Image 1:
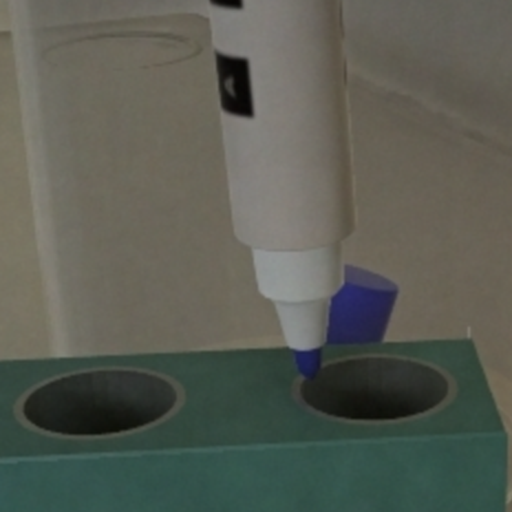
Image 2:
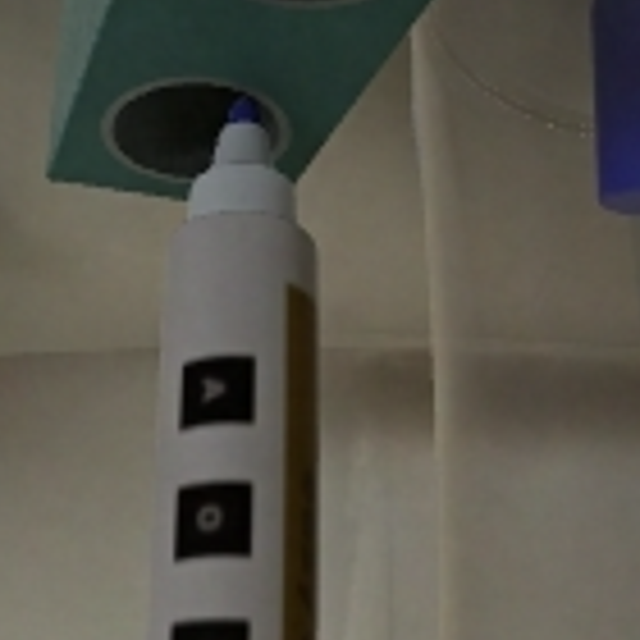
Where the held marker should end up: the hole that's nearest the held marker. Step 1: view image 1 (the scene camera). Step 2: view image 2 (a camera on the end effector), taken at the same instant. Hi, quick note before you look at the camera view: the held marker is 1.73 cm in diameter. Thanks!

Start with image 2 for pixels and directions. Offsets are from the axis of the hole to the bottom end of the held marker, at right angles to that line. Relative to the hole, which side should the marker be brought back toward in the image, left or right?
Left
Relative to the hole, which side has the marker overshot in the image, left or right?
Right
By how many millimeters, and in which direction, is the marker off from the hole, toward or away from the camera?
8 mm toward the camera
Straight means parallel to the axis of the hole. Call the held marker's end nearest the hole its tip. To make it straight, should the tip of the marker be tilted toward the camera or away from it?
The tip should be tilted 3° toward the camera.
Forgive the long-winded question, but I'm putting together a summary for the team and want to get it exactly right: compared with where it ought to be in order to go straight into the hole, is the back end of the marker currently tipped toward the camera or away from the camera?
Toward
